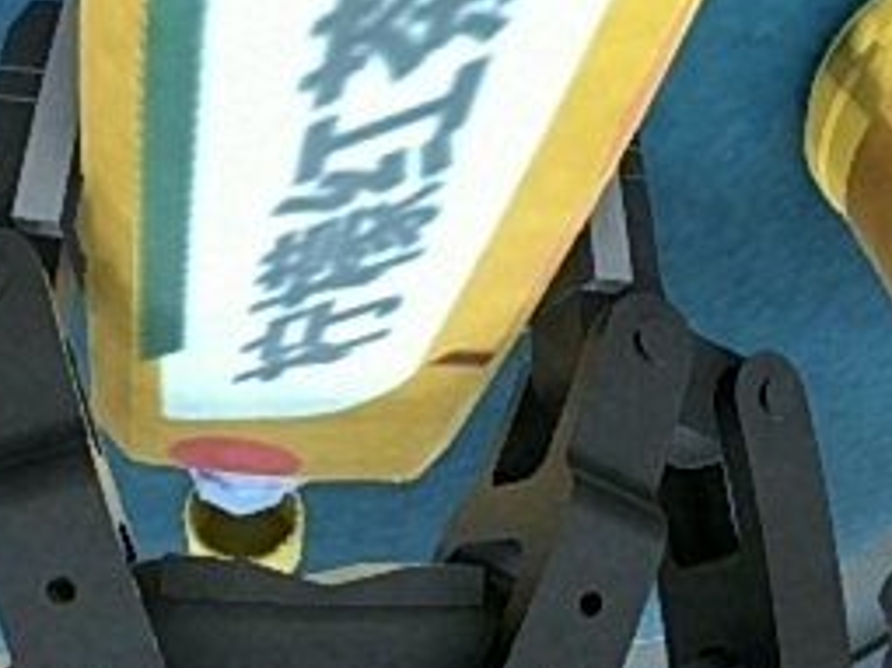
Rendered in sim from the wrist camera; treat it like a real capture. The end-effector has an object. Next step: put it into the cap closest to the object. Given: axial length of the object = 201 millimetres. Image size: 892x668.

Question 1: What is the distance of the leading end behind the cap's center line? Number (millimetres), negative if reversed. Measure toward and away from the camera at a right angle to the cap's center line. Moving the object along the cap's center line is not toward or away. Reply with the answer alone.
+0.6
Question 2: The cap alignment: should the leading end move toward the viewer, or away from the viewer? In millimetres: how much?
toward, 0.6 mm
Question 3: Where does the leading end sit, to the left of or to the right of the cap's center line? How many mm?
right, 0.3 mm
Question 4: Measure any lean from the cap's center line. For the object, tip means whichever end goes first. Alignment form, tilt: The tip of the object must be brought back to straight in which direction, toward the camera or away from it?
The tip must be brought back 3° toward the camera.
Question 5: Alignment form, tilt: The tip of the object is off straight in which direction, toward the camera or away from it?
The tip is off straight by 3° away from the camera.
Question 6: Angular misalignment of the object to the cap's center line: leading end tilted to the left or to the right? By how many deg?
left, 8 deg
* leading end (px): (241, 466)
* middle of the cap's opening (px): (243, 511)
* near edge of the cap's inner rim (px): (247, 558)
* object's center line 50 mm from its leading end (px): (273, 336)
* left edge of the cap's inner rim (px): (190, 514)
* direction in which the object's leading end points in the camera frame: [-0.15, 0.70, 0.70]
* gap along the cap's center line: 21.3 mm
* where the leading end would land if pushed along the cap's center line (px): (244, 509)
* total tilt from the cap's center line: 9 deg
